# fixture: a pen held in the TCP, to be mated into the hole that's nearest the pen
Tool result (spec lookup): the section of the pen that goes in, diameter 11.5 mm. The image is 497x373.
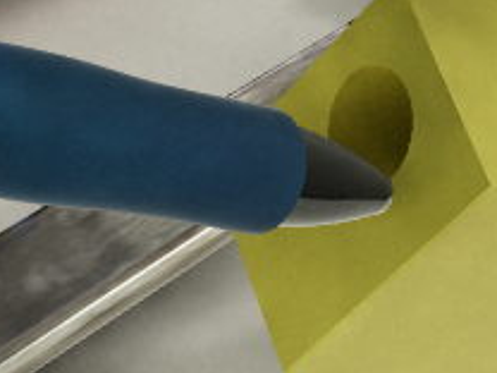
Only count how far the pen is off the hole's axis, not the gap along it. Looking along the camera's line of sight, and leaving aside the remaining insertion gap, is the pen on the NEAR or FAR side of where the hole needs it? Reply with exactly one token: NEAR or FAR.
NEAR
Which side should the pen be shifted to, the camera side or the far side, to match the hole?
The far side, 3 mm.
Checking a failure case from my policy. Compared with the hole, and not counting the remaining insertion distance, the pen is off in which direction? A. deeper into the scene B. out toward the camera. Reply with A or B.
B
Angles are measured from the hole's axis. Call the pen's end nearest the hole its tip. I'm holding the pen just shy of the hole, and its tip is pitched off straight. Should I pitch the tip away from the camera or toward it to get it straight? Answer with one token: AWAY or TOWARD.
TOWARD
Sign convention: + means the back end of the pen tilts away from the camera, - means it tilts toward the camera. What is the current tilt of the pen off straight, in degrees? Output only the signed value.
-4
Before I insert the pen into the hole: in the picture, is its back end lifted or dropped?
Lifted
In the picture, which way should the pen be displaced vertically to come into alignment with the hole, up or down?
Up
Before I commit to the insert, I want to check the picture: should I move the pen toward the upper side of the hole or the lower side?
Move it toward the upper side in the picture.
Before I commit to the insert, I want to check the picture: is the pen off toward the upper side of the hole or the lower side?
It's off toward the lower side in the picture.
